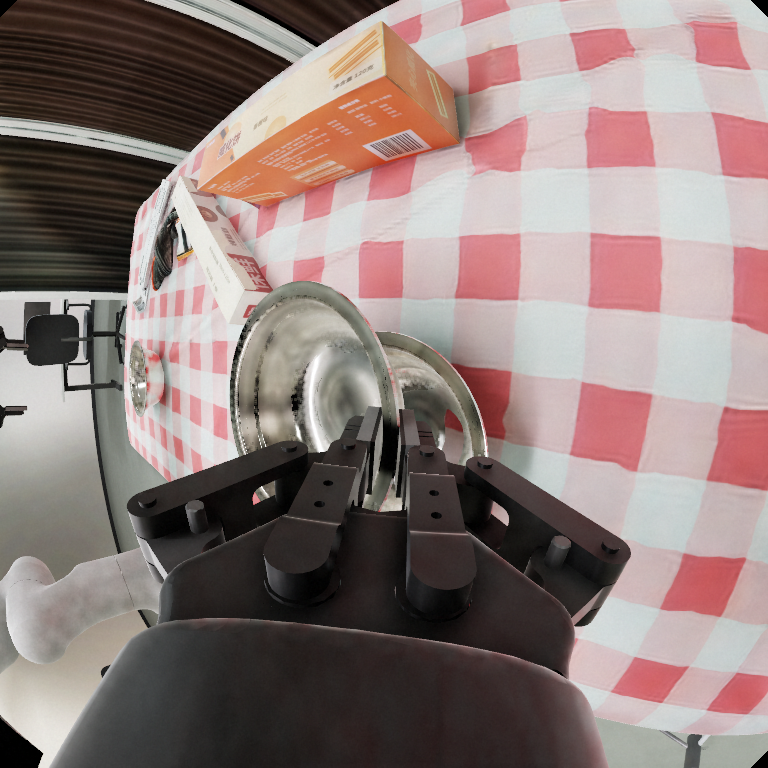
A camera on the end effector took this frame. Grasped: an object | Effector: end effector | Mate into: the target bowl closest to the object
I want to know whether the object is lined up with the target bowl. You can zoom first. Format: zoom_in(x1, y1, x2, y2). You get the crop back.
zoom_in(190, 150, 610, 570)
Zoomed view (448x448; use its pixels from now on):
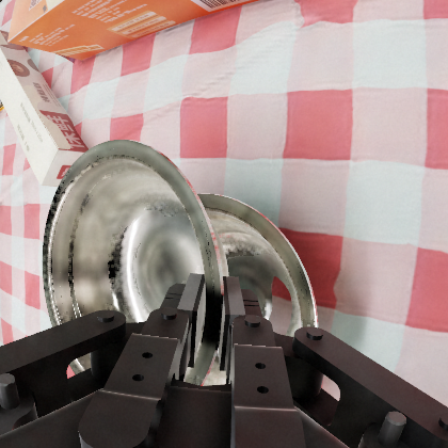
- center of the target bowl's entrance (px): [201, 318]
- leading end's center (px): [171, 274]
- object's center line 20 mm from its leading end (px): [144, 278]
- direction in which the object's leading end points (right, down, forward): [0.63, -0.05, 0.78]
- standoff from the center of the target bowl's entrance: 4.1 mm
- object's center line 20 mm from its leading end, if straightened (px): [144, 279]
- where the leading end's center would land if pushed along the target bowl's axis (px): [176, 273]
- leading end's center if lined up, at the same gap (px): [196, 319]
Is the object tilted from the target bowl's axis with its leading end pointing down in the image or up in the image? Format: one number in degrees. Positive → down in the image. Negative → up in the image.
1
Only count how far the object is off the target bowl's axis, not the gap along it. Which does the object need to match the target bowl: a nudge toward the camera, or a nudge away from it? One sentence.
It needs a nudge toward the camera.
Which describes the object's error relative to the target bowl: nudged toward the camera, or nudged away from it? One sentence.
It's nudged away from the camera.
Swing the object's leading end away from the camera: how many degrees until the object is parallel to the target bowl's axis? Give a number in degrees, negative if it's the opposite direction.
1
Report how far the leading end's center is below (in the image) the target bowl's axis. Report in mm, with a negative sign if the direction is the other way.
-26.7
